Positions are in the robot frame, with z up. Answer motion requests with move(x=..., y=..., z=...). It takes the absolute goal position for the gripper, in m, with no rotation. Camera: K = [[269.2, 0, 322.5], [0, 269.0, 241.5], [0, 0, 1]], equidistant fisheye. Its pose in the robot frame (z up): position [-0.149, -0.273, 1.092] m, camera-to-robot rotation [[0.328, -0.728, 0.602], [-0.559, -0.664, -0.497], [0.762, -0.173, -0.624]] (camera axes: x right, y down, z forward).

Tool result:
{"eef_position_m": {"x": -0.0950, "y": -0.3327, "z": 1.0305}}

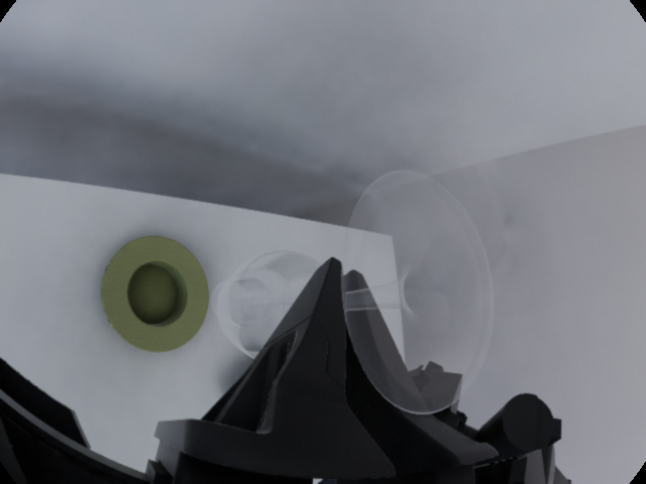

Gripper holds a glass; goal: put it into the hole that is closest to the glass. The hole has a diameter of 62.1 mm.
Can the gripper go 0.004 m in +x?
move(x=-0.0910, y=-0.3327, z=1.0305)

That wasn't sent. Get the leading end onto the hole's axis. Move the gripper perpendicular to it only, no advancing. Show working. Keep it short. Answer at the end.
Now at {"x": -0.0950, "y": -0.3327, "z": 1.0305}
Move by {"x": -0.0084, "y": 0.0319, "z": 0.0000}
x: -0.0950 - 0.0084 = -0.1034
y: -0.3327 + 0.0319 = -0.3008
z: 1.0305 + 0.0000 = 1.0305
Answer: move(x=-0.1034, y=-0.3008, z=1.0305)
